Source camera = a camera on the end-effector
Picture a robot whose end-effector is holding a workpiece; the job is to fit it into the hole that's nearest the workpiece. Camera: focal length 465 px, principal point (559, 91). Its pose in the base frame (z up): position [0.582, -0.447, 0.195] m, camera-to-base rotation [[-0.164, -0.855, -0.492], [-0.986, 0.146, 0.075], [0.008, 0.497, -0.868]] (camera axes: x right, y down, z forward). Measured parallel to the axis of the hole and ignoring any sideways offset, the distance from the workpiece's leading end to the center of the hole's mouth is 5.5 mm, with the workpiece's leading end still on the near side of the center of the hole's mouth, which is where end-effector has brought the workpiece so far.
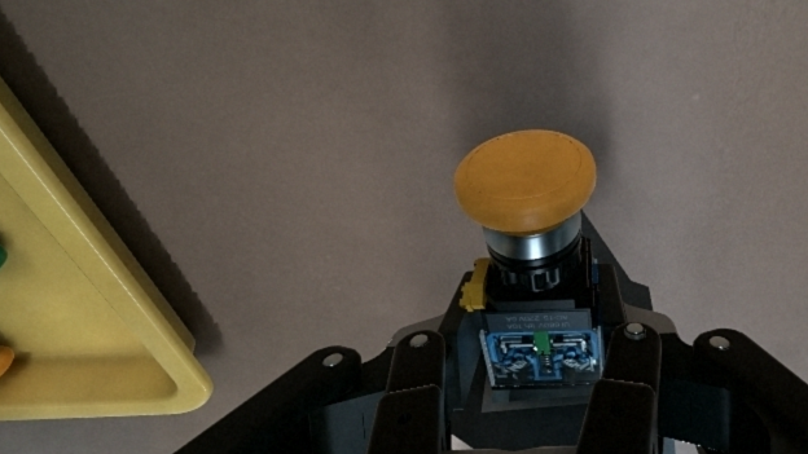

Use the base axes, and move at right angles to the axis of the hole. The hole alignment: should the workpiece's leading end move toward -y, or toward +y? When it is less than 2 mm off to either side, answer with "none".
none

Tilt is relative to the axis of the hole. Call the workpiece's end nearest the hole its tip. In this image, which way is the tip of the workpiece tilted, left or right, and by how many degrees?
Left, 6 degrees

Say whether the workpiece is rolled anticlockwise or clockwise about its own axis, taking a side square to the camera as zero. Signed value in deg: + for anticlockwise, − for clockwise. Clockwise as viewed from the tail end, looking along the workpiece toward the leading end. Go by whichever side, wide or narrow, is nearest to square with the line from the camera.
-10

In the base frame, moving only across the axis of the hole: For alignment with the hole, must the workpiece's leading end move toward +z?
No

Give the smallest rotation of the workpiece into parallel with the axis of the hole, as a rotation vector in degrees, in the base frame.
[0, -4, 5]

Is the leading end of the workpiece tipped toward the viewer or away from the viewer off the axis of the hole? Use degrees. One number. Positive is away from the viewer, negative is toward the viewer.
-3

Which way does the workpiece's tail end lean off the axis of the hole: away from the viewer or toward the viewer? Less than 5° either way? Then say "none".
none

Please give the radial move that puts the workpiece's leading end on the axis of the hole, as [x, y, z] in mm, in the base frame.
[0.0, -0.1, -3.1]

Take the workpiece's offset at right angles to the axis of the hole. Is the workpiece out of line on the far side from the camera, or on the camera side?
On the camera side, 3.0 mm.

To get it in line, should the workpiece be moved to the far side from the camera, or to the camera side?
To the far side from the camera, 3.0 mm.
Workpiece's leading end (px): (550, 348)
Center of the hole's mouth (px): (553, 348)
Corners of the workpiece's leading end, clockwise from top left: (504, 314), (601, 311), (605, 388), (492, 390)
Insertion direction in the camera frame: [0.16, 0.86, 0.49]
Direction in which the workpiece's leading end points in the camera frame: [0.09, 0.90, 0.43]
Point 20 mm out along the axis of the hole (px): (543, 313)
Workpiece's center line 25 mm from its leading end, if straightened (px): (536, 302)
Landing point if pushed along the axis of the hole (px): (553, 357)
